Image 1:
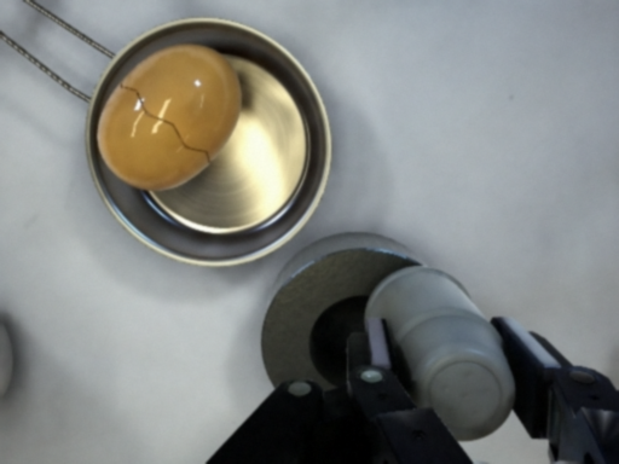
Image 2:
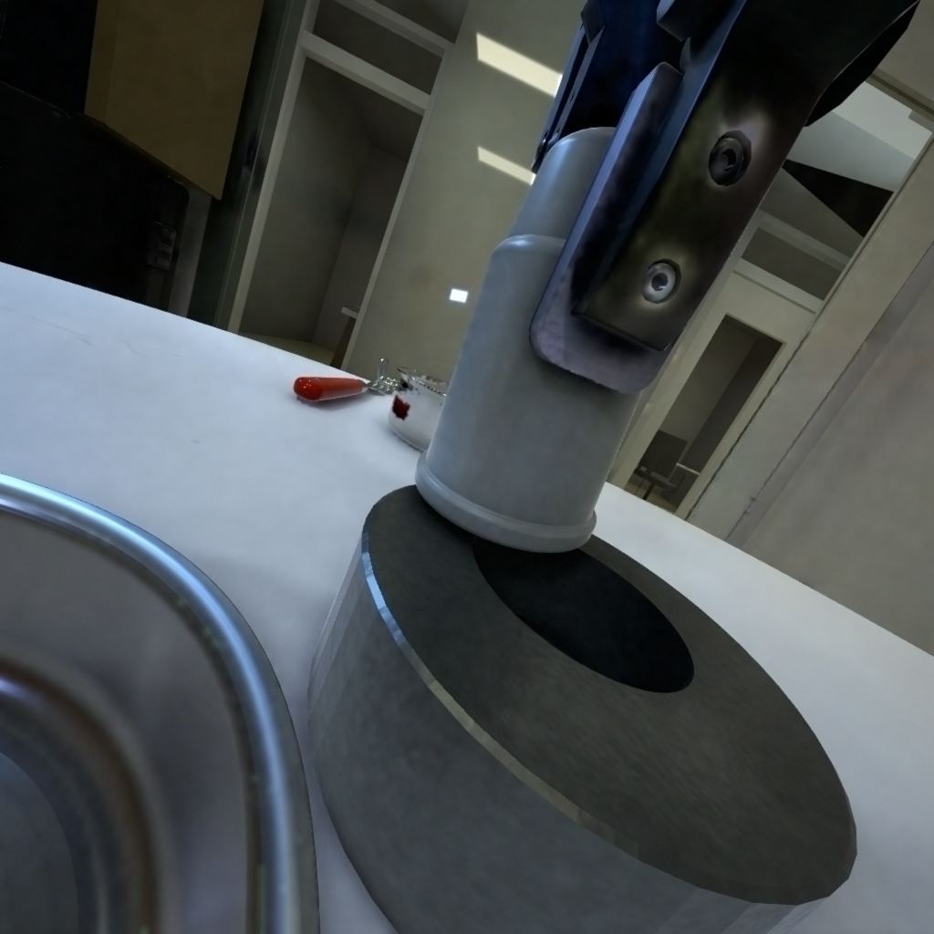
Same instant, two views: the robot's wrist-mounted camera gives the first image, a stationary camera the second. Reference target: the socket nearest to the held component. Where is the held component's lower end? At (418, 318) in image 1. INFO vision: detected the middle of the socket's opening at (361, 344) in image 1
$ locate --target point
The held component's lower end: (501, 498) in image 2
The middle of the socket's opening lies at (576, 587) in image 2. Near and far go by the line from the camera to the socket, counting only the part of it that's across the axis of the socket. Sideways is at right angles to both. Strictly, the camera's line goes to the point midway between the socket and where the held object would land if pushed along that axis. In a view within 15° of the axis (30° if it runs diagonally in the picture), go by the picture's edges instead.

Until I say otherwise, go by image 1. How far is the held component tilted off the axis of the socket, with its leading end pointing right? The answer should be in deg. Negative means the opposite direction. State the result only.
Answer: 1
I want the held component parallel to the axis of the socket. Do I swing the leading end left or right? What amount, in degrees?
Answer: 1° left
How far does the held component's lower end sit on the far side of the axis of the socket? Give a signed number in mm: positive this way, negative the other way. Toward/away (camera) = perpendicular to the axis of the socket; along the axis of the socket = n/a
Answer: -5
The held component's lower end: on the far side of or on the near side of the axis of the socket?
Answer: Near side
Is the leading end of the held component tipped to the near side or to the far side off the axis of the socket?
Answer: Far side
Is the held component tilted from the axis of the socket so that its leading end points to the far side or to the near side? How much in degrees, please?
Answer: 9° to the far side
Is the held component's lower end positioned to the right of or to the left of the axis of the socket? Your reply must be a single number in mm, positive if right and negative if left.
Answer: 27
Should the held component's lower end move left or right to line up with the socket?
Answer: Left
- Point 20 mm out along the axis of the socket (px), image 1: (367, 368)
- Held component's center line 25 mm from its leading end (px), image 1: (430, 338)
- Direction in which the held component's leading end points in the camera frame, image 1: [0.06, -0.11, 0.99]
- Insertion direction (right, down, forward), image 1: [-0.01, -0.24, 0.97]
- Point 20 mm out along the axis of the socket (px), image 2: (625, 504)
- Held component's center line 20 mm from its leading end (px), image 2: (528, 425)
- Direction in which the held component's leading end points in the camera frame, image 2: [-0.28, 0.89, 0.35]
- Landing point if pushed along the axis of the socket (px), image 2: (493, 514)
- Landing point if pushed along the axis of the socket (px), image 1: (415, 313)
